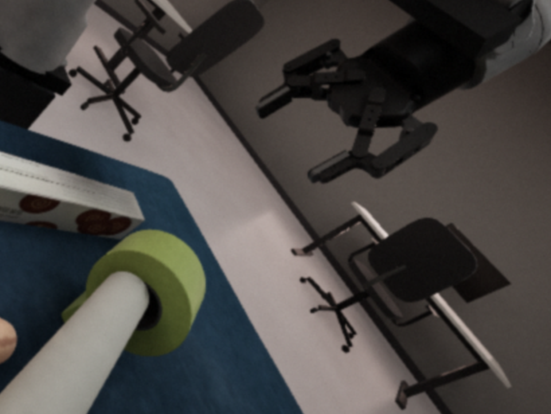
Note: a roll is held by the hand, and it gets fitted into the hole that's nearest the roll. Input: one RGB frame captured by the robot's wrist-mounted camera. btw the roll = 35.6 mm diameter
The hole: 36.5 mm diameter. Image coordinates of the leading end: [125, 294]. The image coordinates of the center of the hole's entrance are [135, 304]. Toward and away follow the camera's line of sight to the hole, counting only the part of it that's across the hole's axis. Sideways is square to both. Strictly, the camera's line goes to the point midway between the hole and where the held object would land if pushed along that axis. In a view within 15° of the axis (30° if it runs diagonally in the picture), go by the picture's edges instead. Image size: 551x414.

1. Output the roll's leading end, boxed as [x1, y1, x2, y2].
[102, 271, 148, 318]

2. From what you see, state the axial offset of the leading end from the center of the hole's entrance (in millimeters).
3.1

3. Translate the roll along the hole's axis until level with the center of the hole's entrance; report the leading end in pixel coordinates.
[127, 292]

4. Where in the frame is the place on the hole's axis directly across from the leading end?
[133, 306]

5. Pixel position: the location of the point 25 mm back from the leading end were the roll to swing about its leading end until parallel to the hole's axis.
[110, 312]

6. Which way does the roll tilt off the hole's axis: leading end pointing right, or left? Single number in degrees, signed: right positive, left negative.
-2

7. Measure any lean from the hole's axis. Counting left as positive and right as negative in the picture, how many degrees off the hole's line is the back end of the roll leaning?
-2°

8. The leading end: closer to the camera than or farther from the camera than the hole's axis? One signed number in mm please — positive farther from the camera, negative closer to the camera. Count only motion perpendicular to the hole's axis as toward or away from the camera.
-2.8

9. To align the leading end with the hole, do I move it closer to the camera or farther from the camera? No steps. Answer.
farther

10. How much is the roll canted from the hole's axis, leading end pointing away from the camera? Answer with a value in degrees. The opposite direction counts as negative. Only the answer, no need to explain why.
5

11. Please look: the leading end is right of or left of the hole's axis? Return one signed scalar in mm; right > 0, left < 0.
-9.8

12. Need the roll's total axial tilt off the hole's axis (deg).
6
